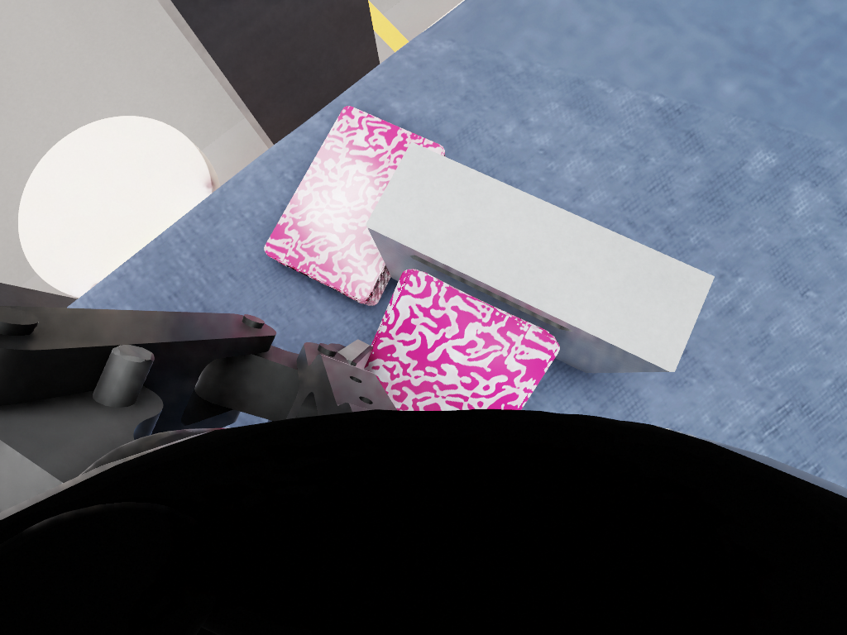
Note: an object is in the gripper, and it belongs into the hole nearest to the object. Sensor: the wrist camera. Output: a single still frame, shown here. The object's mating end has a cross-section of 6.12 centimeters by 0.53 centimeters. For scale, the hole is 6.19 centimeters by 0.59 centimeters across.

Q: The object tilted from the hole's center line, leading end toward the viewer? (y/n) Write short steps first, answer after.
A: If it were straight, the object would be seen about 77° from end-on
It's seen about 98° from end-on
Its tail end leans 98 - 77 = 21° away from the viewer, so its leading end points toward the viewer
Answer: yes

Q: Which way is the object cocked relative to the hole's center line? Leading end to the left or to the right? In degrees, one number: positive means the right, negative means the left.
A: 1

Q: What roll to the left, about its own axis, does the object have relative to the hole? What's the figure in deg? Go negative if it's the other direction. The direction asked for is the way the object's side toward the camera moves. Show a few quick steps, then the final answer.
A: Across its leading end, its midline runs from (413, 265) to (557, 335)
Matched to the hole, that would run from (415, 265) to (558, 337)
So it's rolled about 7° to the right
Answer: -7

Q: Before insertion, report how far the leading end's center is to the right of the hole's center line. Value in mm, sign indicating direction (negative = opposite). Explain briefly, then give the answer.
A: Leading end at (485, 300), hole at (488, 292)
Gap along the axis ≈ 2.9 mm
Pushed straight in, it lands at (489, 293)
Its miss has a component of 1.3 px to the right
Scale that way ≈ 2.88 px/mm
Offset = 1.3 / 2.88 = 0.5 mm
Answer: 0.5

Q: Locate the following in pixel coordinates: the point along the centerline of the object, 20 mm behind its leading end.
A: (459, 349)

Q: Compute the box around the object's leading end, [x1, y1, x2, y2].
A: [412, 265, 558, 337]

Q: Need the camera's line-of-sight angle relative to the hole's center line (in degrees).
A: 76

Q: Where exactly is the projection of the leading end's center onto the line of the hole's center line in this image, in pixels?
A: (484, 299)
